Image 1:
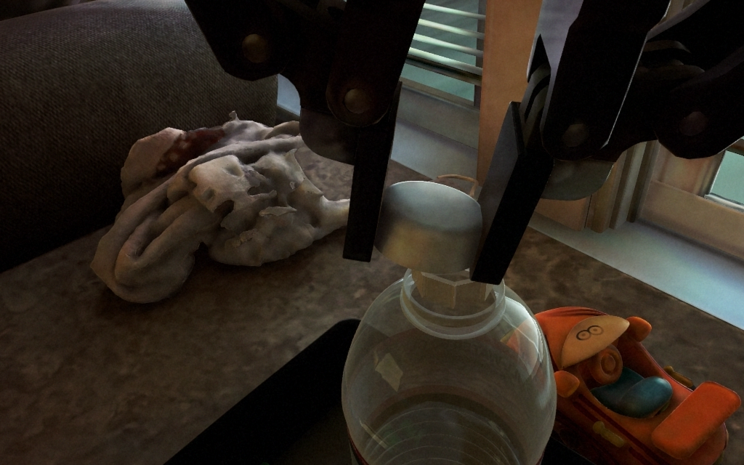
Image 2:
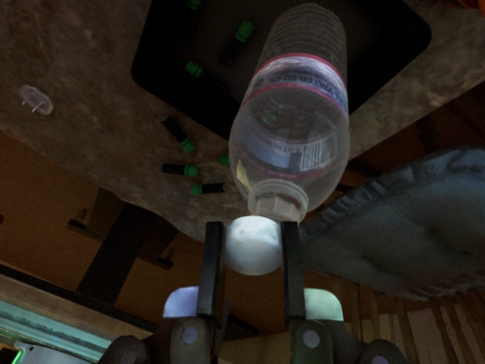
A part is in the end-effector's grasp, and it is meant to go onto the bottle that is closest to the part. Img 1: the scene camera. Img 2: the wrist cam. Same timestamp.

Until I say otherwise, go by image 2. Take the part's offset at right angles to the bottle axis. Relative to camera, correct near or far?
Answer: Near
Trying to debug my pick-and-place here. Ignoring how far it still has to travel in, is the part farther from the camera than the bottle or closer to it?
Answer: Farther
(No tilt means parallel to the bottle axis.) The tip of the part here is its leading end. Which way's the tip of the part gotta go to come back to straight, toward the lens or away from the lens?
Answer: Toward
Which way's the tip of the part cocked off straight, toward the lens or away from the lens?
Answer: Away
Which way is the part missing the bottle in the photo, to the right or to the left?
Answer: It's missing it to the left.
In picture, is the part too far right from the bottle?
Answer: No
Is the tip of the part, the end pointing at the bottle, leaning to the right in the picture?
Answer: No
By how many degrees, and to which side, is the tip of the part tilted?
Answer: 9° to the left
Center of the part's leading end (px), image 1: [424, 242]
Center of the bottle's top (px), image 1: [455, 256]
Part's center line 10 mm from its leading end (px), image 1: [432, 206]
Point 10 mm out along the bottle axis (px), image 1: [457, 224]
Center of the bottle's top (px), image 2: [273, 226]
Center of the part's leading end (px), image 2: [253, 237]
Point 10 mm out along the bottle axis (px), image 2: [269, 245]
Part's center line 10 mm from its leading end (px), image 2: [253, 256]
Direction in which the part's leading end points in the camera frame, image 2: [0.04, -0.62, 0.78]
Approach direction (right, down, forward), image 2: [0.21, -0.72, 0.66]
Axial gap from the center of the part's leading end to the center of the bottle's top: 5.9 mm
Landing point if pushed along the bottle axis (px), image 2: [255, 226]
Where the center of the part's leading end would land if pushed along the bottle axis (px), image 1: [424, 260]
